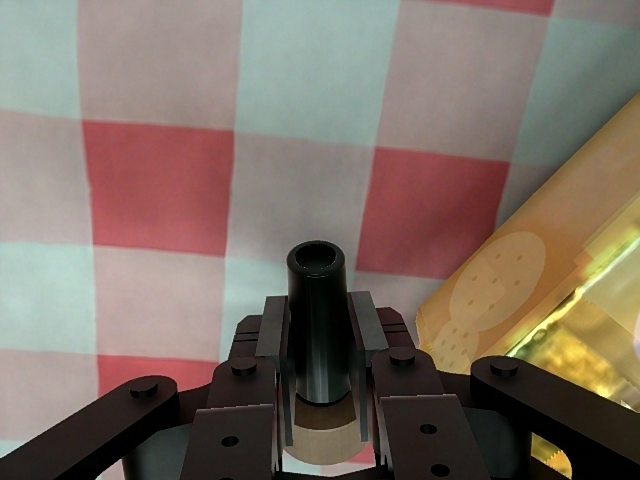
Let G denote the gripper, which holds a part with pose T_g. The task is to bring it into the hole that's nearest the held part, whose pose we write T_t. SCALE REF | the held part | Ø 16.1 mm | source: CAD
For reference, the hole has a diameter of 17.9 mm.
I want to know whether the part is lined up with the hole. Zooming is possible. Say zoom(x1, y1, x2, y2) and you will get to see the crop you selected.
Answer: zoom(190, 170, 480, 460)
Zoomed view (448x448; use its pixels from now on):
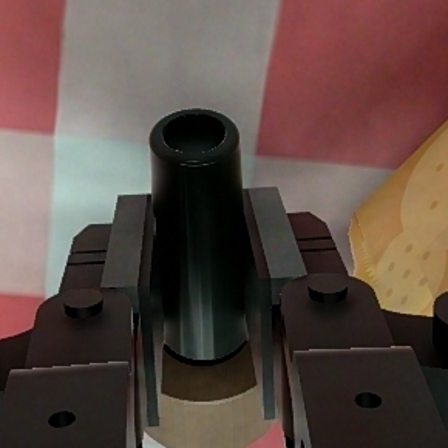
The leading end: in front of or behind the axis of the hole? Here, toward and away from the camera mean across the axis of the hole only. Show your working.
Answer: Leading end at (204, 324), hole at (203, 325)
Gap along the axis ≈ 6.4 mm
Pushed straight in, it lands at (206, 345)
Its miss has a component of 20.9 px toward the viewer
Scale that way ≈ 4.5 px/mm
Offset = 20.9 / 4.5 = 4.6 mm
So: In front
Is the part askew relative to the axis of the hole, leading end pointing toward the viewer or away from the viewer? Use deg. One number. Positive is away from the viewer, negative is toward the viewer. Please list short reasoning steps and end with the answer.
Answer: If it were straight, the part would be seen about 36° from end-on
It's seen about 41° from end-on
Its back end leans 41 - 36 = 5° away from the viewer, so its leading end points toward the viewer
So: -5
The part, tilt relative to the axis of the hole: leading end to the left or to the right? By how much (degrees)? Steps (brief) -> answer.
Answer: Leading end at (204, 324)
30 mm back along its center line: (197, 200)
If it were straight, that would be at (197, 210)
The difference has a component of 1.0 px to the right
At about 6.27 px/mm, that's 1.0 / 6.27 = 0.2 mm
Its back end leans asin(0.2 / 30) = 0° that way
So: 0°
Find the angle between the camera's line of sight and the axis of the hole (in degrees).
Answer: 36
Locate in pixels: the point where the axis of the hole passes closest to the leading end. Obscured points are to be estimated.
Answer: (202, 304)
